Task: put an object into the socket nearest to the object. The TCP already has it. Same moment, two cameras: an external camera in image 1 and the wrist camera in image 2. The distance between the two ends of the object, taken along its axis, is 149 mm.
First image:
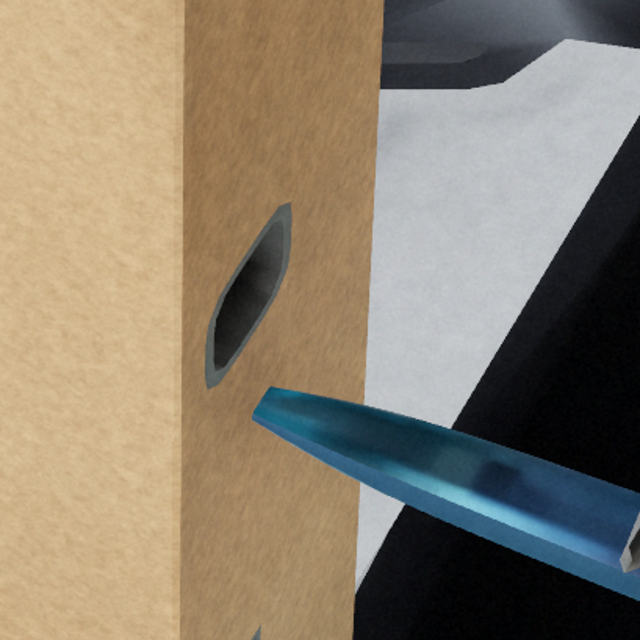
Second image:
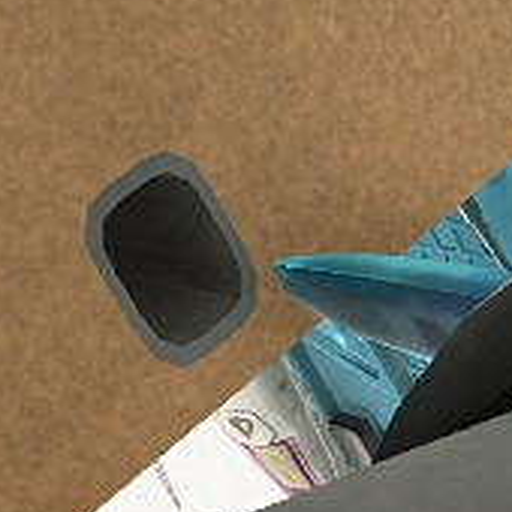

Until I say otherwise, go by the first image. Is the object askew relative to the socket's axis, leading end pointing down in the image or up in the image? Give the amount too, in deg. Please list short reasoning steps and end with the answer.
Leading end at (261, 403)
30 mm back along its center line: (608, 534)
If it were straight, that would be at (609, 534)
The difference has a component of 0.4 px down in the image
At about 12.9 px/mm, that's 0.4 / 12.9 = 0.0 mm
Its rear end leans asin(0.0 / 30) = 0° that way
=> 0 degrees
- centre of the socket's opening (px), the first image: (248, 295)
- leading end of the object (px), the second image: (287, 279)
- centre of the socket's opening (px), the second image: (174, 260)
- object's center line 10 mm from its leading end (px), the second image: (362, 296)
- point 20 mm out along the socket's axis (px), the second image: (321, 292)
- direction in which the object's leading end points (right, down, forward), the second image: [-0.57, -0.10, 0.81]
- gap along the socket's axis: 3.8 mm
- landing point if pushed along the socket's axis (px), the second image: (260, 273)
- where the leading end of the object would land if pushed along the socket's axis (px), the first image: (218, 387)
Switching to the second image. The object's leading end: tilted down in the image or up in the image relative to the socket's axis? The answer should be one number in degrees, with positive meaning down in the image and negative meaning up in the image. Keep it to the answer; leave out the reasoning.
-1
